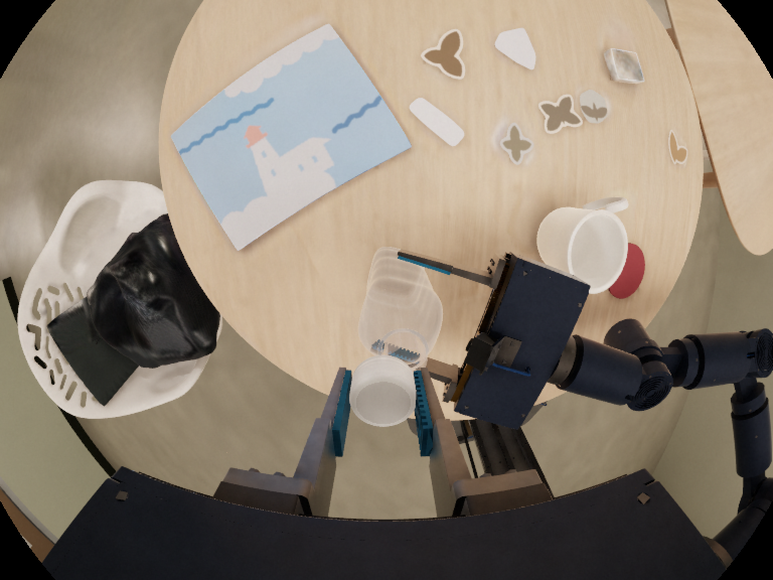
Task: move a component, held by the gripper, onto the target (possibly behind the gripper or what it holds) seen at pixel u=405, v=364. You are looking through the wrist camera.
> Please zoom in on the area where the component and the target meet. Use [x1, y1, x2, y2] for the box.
[300, 310, 430, 440]
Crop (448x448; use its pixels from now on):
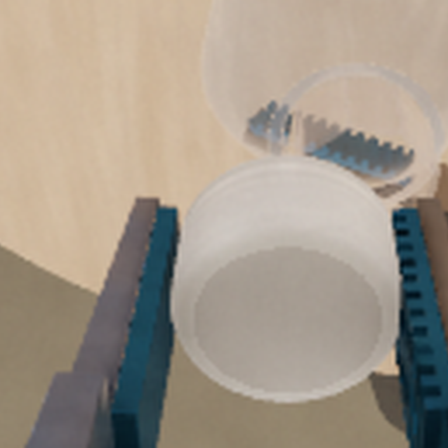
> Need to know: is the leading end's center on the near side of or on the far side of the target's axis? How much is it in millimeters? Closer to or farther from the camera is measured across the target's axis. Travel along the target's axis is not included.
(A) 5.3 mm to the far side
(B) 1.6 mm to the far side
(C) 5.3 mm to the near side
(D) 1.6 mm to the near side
C
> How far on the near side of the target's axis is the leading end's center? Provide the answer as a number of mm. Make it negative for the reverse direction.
+5.3
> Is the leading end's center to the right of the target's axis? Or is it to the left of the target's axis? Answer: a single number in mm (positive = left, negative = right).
+12.7
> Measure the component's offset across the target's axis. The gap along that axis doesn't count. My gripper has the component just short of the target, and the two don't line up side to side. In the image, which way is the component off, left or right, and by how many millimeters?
Left, 12.7 mm
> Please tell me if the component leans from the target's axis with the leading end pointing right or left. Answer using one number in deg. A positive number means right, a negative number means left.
-1
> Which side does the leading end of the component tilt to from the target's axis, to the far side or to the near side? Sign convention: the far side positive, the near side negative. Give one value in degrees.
+2
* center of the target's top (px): (362, 189)
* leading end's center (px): (287, 238)
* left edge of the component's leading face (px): (186, 242)
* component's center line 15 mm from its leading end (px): (287, 295)
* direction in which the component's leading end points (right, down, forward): [-0.01, -0.29, 0.96]
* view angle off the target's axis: 33°
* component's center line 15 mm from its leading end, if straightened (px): (287, 298)
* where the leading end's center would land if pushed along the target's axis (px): (288, 167)
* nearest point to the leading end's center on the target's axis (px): (370, 261)
